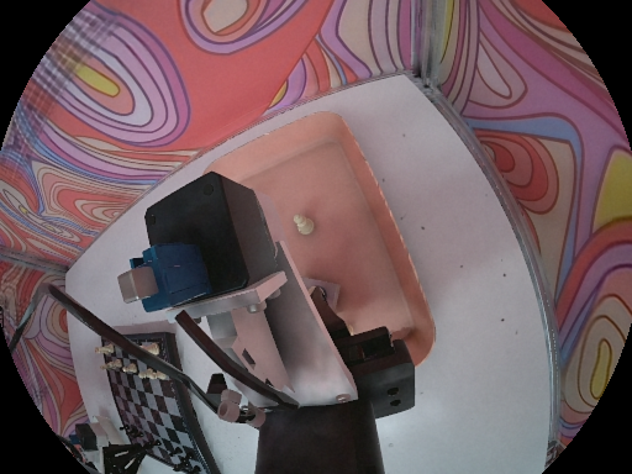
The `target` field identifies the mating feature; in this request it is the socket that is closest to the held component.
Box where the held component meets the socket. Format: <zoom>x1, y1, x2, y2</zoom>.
<zoom>260, 210, 390, 340</zoom>
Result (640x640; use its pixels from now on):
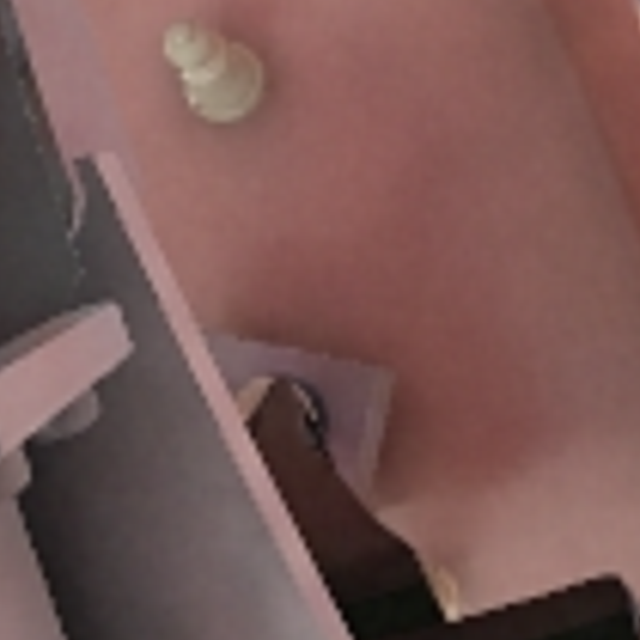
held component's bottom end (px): (272, 418)
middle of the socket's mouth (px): (281, 420)
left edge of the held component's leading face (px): (230, 419)
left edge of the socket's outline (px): (236, 420)
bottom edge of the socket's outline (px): (281, 466)
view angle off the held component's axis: 15°
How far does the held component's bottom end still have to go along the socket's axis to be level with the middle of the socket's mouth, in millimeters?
Unclear from nearly end-on: about 0 to 15 mm. A look from the side would help.
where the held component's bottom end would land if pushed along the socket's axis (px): (278, 419)
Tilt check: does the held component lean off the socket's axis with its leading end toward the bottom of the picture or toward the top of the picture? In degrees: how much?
Hard to tell from this view: probably between 69° up and 3° down. I'd look again from closer, or from another side.
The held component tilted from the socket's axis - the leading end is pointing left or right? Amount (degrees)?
Unclear from this view: somewhere between 49° left and 23° right. A closer look or another angle would help.
